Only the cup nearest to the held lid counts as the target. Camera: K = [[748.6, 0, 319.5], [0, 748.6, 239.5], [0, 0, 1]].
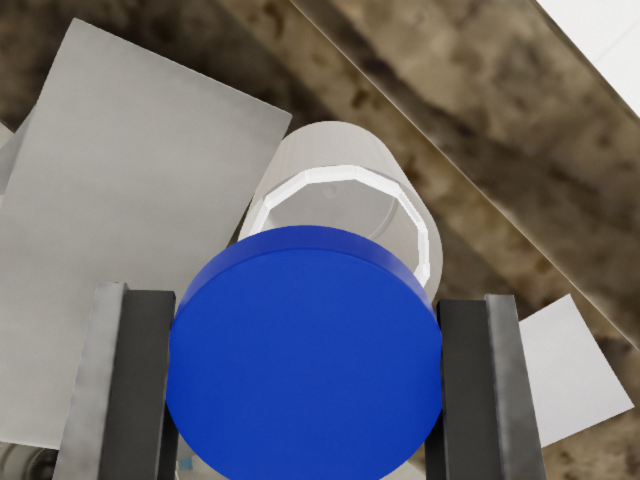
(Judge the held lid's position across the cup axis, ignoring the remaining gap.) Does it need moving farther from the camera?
No.
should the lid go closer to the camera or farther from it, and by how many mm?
closer to the camera, 2 mm
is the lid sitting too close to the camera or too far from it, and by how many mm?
too far from the camera, 2 mm
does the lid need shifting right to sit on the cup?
yes
